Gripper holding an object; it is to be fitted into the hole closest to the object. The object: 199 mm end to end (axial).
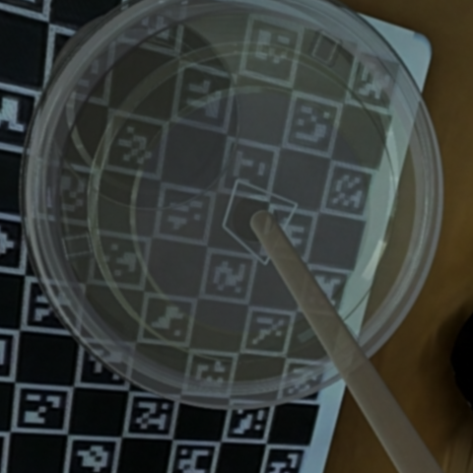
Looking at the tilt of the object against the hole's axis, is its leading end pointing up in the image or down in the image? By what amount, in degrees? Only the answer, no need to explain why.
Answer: up, 5 degrees
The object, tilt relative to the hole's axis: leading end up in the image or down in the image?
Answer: up
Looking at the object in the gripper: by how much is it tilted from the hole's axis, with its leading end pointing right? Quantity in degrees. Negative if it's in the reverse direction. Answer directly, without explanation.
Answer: 4
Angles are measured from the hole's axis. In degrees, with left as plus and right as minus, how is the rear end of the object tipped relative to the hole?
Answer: +4°
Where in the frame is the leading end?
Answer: [263, 222]
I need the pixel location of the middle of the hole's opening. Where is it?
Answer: [262, 222]
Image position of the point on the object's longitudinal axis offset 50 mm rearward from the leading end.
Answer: [322, 316]
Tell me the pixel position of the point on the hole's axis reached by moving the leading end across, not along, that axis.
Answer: [263, 223]
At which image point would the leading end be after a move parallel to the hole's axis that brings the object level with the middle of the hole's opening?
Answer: [262, 221]
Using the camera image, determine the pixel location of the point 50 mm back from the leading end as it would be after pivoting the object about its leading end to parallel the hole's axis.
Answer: [338, 292]
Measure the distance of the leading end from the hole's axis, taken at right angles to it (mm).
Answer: 0.1 mm
